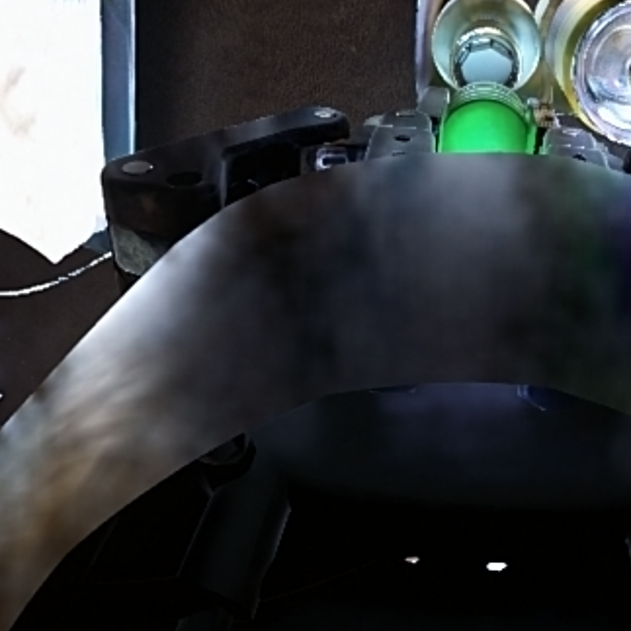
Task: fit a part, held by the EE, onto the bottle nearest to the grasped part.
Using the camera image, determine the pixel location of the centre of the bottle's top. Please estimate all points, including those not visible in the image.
[486, 76]

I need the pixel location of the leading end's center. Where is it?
[484, 121]

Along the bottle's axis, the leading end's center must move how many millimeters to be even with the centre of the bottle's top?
Can't tell exactly when looking along the axis: probably 0 to 14 mm. A look from the side would settle it.

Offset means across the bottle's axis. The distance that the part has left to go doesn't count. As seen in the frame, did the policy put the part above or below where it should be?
Below

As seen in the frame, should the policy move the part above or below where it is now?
Above

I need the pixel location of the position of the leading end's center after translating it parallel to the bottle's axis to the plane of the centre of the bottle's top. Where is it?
[485, 115]

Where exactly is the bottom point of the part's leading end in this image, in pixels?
[484, 159]

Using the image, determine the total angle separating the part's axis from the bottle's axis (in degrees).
3
